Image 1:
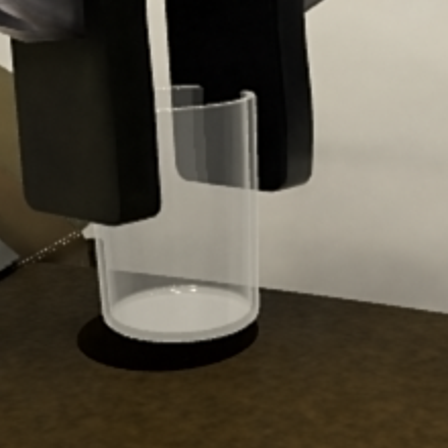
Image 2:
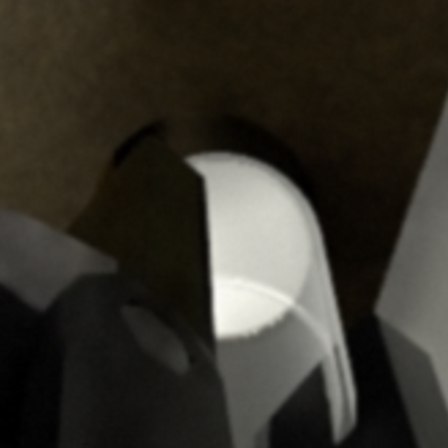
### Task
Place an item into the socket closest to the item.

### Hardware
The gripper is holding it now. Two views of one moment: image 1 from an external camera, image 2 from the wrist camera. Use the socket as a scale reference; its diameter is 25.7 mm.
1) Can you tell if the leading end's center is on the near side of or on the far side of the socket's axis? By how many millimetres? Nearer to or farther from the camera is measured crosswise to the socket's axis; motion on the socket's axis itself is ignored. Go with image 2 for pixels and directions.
far side, 1.5 mm
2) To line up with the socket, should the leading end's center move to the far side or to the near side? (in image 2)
near side
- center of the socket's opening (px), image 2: x=205, y=225
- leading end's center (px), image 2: x=220, y=247
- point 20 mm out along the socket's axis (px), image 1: x=156, y=195
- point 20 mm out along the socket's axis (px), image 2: x=190, y=310
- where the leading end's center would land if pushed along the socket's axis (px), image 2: x=221, y=241
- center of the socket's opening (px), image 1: x=167, y=331
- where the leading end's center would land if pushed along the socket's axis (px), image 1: x=181, y=327
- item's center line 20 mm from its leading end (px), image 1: x=173, y=177
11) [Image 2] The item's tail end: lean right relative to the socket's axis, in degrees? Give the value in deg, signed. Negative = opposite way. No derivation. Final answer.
3
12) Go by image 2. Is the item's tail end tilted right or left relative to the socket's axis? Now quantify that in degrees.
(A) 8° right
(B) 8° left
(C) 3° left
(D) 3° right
D
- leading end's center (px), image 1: x=181, y=316
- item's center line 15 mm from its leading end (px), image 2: x=219, y=314
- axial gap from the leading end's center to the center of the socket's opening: 1.7 mm
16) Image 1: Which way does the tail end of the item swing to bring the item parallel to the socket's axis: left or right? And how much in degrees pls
left, 1°
